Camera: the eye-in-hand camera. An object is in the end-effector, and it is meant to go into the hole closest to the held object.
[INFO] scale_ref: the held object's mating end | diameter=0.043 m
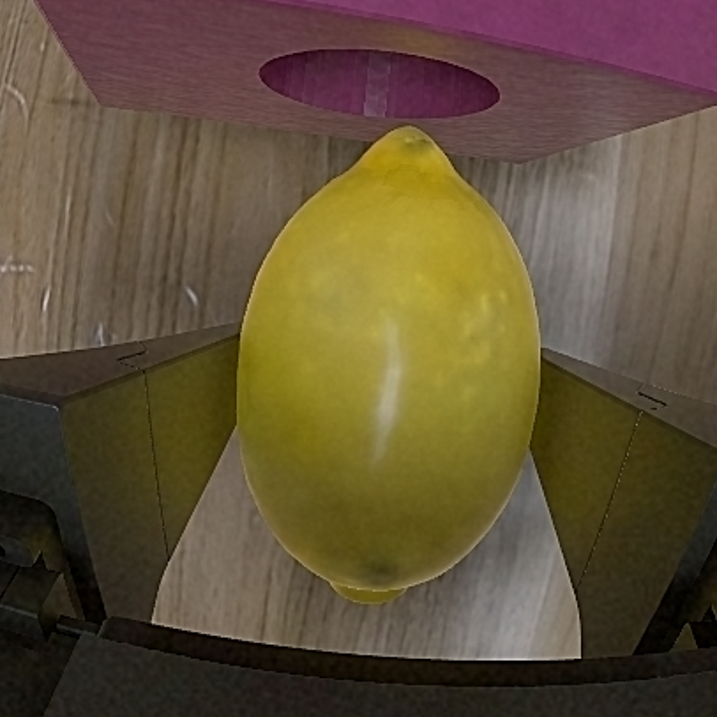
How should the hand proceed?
Tilt the object's rear end 9° toward the viewer, pivoting on its leading end. Move the object 6.2 mm to the left and 2.5 mm toward the viewer. Then push it straight in.
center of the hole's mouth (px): (378, 89)
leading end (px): (408, 125)
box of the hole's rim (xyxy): [259, 48, 499, 118]
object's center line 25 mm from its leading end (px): (398, 259)
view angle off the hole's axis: 74°
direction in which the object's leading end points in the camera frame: [0.08, -1.00, -0.04]
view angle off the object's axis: 86°
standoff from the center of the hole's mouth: 5.8 mm
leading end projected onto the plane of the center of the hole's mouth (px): (411, 95)
